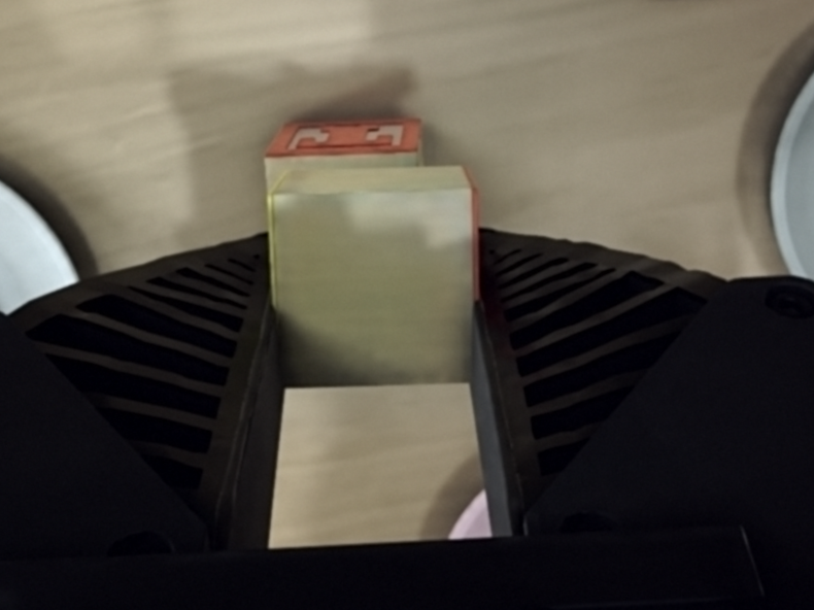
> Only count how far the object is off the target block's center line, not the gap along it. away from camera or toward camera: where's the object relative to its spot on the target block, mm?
toward camera, 6 mm

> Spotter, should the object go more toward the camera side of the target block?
No

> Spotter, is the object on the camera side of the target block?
Yes

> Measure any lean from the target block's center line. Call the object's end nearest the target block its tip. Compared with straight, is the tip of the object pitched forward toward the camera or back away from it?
The tip is pitched back away from the camera.

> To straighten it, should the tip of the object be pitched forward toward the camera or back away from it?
The tip should be pitched forward toward the camera.

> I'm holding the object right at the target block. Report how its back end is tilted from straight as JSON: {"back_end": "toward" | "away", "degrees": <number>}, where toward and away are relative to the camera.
{"back_end": "toward", "degrees": 7}

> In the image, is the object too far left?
No
